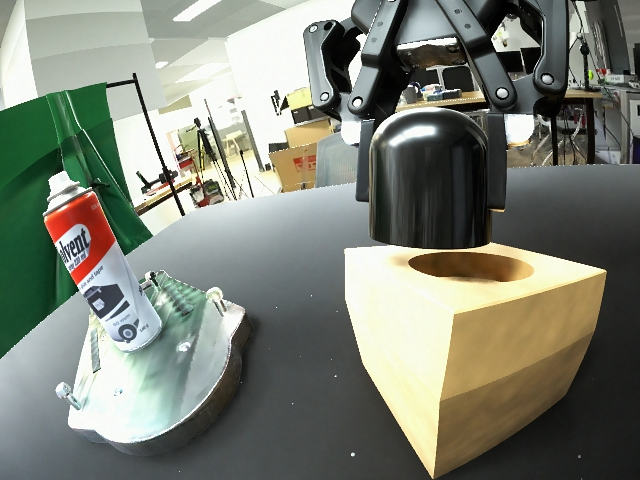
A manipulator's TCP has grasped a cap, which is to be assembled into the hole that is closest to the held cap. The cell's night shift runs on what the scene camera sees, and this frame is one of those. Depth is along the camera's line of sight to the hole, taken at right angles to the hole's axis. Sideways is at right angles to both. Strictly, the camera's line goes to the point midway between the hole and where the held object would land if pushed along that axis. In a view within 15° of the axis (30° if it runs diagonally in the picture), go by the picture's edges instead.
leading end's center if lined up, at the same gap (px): (473,238)
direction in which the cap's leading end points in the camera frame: [0.02, 0.98, 0.19]
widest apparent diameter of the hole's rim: 127 px
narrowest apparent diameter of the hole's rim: 30 px
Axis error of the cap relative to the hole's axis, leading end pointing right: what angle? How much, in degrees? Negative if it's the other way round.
-1
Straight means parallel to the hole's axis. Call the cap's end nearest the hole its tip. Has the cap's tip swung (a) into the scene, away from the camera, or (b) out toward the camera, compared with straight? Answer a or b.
a
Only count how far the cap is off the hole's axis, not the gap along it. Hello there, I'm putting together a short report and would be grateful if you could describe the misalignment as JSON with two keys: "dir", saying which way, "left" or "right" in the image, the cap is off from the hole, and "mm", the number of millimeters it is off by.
{"dir": "left", "mm": 19}
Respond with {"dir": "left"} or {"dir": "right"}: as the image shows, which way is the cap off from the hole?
{"dir": "left"}
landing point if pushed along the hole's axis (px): (428,261)
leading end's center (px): (429,236)
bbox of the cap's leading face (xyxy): [368, 227, 491, 249]
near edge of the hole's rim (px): (475,282)
